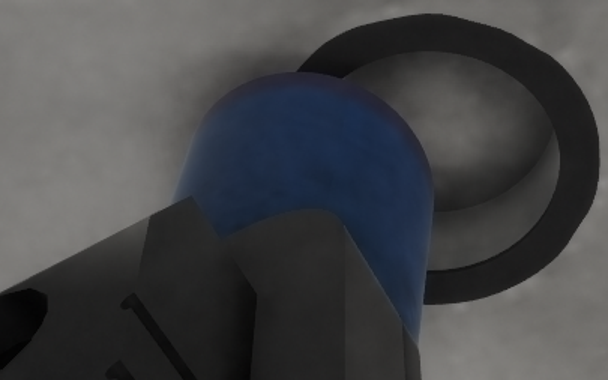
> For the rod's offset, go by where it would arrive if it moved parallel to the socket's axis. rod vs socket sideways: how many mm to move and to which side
7 mm, right
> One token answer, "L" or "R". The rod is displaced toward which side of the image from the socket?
L
